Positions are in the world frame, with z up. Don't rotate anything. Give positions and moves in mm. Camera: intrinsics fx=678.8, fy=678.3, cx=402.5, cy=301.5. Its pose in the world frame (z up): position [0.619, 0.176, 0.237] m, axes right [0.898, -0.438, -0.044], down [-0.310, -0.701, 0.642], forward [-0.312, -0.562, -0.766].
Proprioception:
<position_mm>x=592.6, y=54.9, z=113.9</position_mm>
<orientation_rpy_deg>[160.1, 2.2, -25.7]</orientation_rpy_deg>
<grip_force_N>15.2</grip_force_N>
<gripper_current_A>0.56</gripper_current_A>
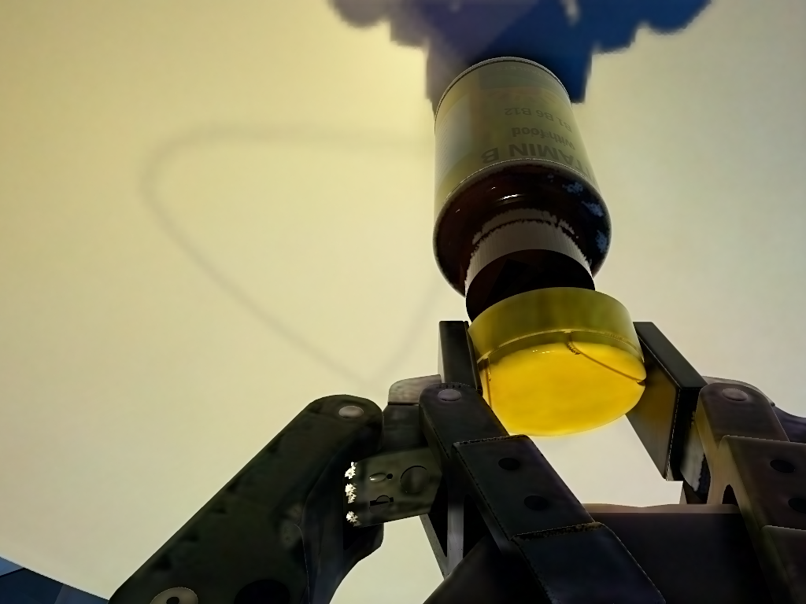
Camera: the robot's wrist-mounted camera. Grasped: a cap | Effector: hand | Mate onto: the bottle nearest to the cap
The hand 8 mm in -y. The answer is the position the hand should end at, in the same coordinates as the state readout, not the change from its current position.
x=592.6, y=46.9, z=113.9

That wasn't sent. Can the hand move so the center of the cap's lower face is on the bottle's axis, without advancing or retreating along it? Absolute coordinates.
x=590.4, y=57.5, z=113.9
